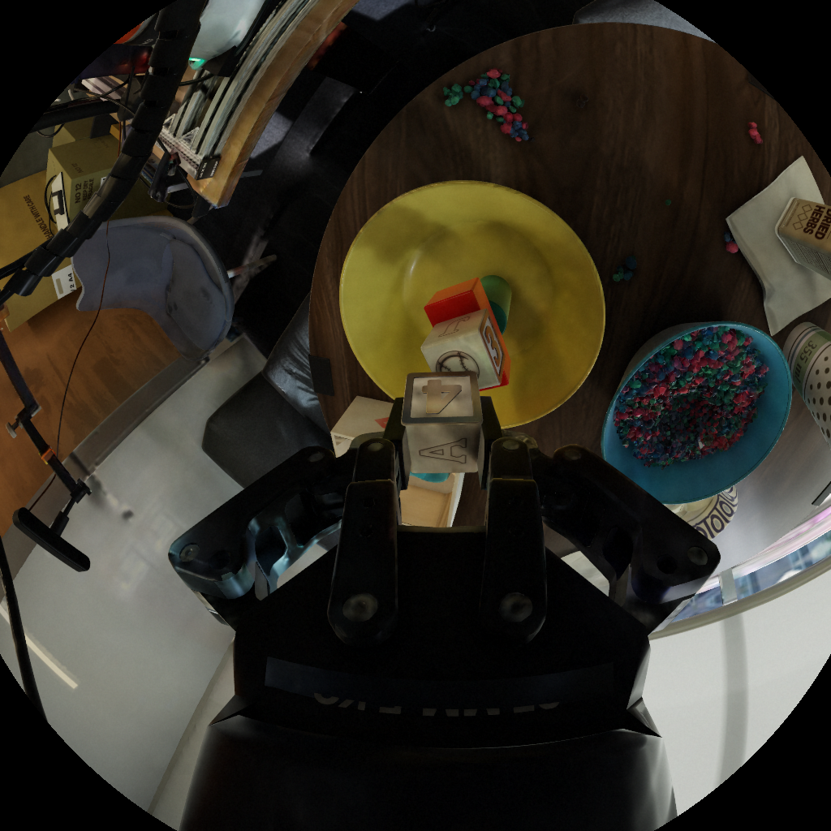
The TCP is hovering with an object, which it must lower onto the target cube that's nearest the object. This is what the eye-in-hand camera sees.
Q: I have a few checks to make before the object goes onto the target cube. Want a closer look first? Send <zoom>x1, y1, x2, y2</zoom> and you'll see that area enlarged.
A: <zoom>380, 310, 580, 510</zoom>
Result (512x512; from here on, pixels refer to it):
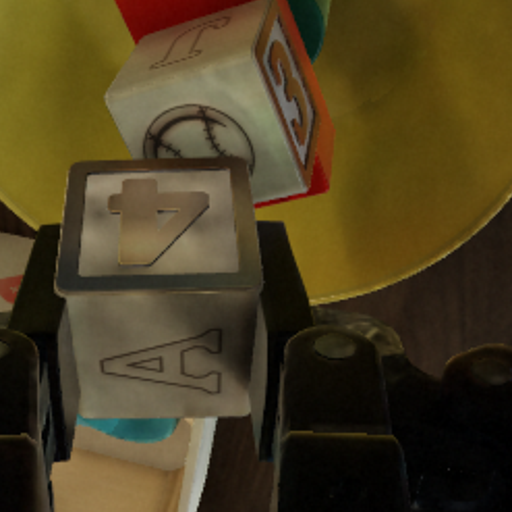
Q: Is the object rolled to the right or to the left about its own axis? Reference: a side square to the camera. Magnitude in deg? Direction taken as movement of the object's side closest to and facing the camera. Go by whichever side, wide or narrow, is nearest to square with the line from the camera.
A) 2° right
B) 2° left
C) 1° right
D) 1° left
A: B
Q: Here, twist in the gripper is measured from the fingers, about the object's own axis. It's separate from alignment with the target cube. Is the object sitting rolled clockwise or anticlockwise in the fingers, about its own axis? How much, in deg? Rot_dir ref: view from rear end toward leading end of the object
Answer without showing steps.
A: Anticlockwise, 2°
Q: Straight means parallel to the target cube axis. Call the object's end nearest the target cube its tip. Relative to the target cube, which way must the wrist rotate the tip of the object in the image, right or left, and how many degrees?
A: Right, 15 degrees
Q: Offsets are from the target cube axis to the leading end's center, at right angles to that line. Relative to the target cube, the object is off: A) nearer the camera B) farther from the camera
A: B
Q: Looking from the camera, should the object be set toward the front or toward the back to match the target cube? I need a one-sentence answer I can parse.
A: It should be set toward the front.
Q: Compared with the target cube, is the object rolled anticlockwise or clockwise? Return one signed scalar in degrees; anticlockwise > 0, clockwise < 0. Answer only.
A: -22
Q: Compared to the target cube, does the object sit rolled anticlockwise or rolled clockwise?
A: Clockwise
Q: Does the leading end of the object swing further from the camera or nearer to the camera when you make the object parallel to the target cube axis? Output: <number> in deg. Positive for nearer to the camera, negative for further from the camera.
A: 0
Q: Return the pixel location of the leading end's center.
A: (161, 226)
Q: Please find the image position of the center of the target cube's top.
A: (206, 145)
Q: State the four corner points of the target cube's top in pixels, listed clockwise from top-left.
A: (100, 98), (254, 52), (310, 194), (163, 226)
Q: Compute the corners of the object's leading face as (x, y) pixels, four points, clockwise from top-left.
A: (69, 160), (246, 153), (242, 285), (87, 290)
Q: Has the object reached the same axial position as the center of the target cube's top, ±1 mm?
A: No
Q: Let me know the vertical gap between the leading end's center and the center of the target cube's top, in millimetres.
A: 15.5 mm
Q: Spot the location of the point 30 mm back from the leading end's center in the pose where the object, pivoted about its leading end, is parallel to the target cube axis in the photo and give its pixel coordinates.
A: (112, 341)
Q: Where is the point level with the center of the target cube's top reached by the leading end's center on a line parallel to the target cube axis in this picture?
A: (181, 180)
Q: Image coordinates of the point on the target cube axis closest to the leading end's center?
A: (188, 191)
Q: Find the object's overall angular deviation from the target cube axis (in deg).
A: 15°
